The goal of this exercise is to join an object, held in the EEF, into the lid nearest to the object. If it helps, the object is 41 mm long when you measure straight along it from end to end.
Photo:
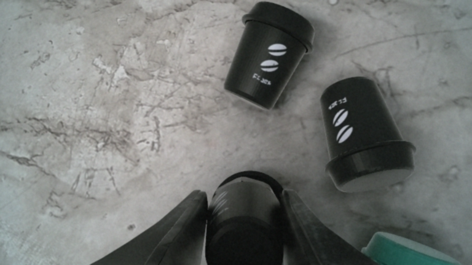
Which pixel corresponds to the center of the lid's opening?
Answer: (249, 211)

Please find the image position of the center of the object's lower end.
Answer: (245, 210)

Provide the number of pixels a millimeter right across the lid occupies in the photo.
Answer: 2.2

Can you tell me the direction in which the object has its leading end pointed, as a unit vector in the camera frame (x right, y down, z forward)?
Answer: [0.03, -0.15, 0.99]

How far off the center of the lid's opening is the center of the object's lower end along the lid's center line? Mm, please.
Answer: Can't tell exactly when looking along the axis: about 2 to 20 mm. A look from the side would settle it.

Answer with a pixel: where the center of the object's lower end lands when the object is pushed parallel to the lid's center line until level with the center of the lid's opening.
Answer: (248, 211)

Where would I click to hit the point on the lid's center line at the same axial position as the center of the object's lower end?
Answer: (246, 210)

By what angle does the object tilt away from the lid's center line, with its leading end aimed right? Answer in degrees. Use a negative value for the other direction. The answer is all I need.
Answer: -9

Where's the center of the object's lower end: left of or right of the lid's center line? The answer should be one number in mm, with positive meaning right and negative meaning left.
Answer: -0.6

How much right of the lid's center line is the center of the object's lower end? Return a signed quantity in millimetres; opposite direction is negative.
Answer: -0.6

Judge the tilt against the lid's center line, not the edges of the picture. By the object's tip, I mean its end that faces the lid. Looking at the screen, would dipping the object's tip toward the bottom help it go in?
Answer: Yes

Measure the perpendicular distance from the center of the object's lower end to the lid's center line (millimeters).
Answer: 0.6 mm
